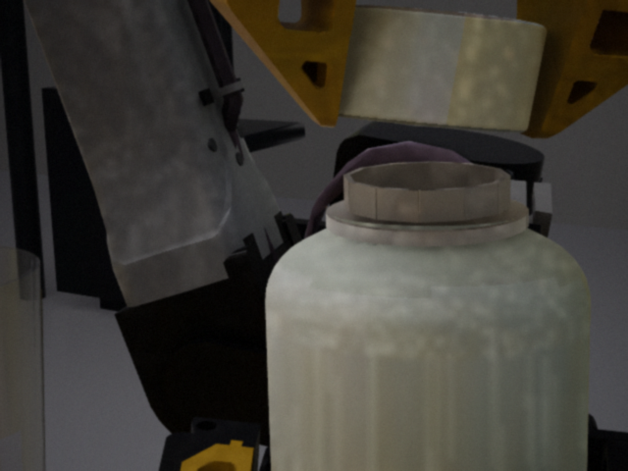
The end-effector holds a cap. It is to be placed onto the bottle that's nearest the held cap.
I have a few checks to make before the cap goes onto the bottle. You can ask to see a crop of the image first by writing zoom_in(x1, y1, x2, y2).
zoom_in(250, 0, 550, 300)
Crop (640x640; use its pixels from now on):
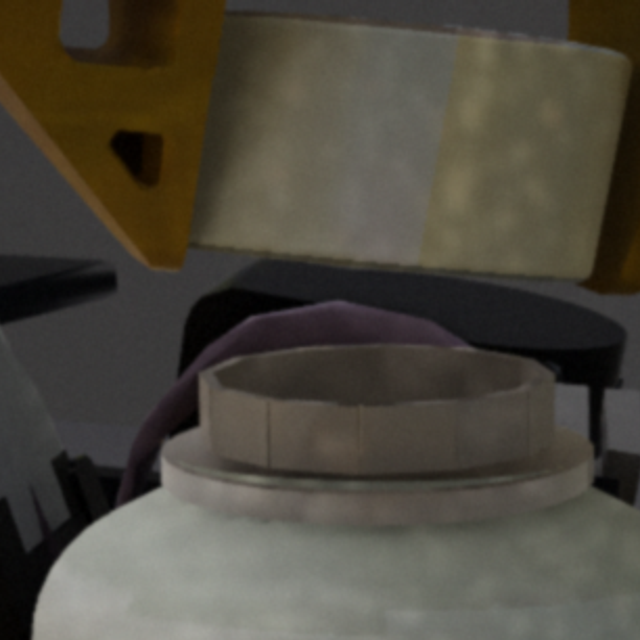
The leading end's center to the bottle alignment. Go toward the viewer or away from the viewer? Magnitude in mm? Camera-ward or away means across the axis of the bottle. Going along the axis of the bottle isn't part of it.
0.3 mm toward
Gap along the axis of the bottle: 11.0 mm
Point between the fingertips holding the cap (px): (375, 271)
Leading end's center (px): (371, 266)
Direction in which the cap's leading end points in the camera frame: [-0.11, 0.99, 0.12]
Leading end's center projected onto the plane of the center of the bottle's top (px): (372, 372)
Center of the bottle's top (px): (372, 373)
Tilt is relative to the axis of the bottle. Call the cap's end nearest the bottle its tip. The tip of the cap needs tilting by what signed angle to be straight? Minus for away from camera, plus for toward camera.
-7°
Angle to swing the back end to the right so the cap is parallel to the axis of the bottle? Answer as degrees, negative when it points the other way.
-7
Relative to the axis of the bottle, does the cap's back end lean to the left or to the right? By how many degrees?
7 degrees right
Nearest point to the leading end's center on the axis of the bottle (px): (371, 266)
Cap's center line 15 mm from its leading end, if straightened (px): (371, 117)
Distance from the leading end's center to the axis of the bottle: 0.3 mm
